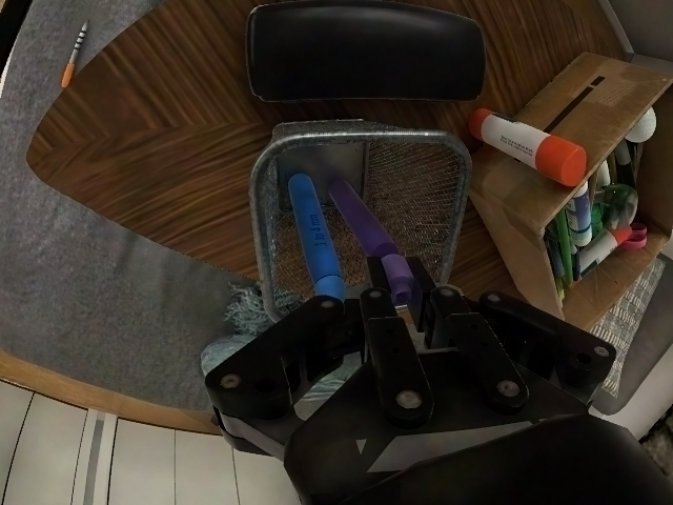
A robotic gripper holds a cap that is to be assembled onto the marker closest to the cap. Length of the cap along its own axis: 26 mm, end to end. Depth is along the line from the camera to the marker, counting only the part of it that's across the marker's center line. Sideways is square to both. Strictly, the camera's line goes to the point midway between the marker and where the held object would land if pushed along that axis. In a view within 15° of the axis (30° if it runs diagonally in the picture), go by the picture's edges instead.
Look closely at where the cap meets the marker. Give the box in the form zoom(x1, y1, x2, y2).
zoom(340, 200, 450, 310)
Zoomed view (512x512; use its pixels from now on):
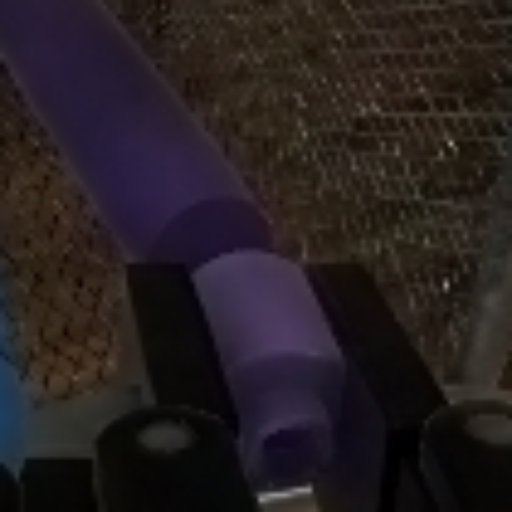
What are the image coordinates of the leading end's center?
(244, 309)
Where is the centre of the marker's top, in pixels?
(210, 254)
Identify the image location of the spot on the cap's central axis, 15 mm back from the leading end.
(268, 388)
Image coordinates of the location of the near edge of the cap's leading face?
(211, 256)
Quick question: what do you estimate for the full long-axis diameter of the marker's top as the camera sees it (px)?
135
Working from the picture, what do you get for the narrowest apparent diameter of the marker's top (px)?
102
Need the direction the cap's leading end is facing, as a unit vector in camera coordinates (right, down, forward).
[-0.03, -0.50, 0.86]
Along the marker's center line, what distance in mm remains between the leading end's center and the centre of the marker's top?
11 mm
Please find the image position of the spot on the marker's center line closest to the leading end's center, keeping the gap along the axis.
(248, 311)
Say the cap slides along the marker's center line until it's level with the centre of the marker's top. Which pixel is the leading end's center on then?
(206, 252)
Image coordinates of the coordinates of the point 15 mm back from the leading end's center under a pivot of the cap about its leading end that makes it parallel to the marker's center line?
(298, 393)
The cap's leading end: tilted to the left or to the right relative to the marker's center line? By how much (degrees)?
8.7 degrees right
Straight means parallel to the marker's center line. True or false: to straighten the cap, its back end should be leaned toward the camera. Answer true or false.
false
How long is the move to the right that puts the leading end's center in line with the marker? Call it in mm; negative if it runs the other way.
0
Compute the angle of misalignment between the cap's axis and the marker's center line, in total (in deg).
13.4
